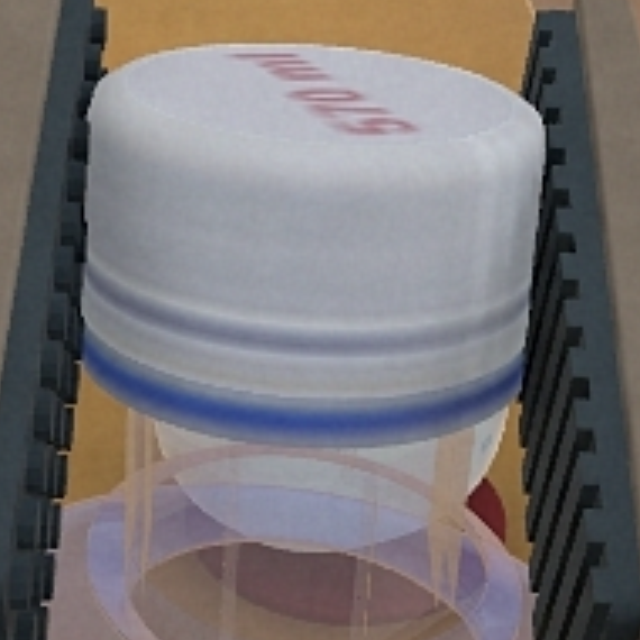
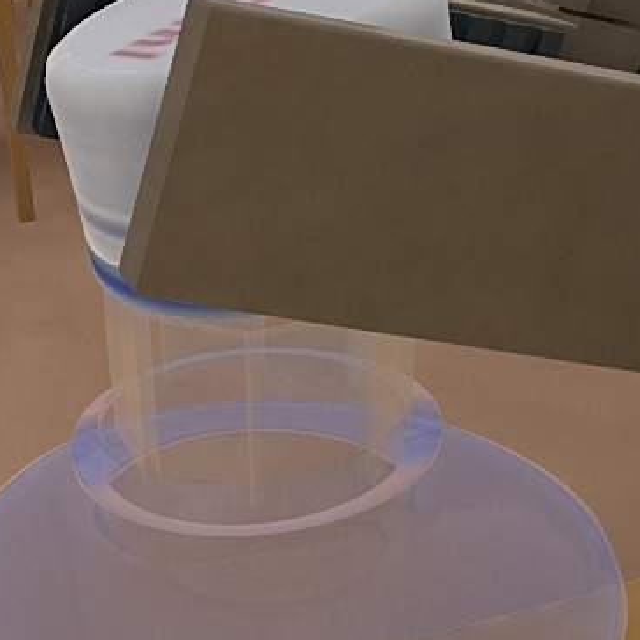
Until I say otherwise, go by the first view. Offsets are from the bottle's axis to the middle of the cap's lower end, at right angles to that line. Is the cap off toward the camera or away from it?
toward
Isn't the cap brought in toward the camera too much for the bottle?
Yes
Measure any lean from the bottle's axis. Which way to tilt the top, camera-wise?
Toward the camera.
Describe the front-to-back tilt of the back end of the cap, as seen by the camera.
Leaning away from the camera
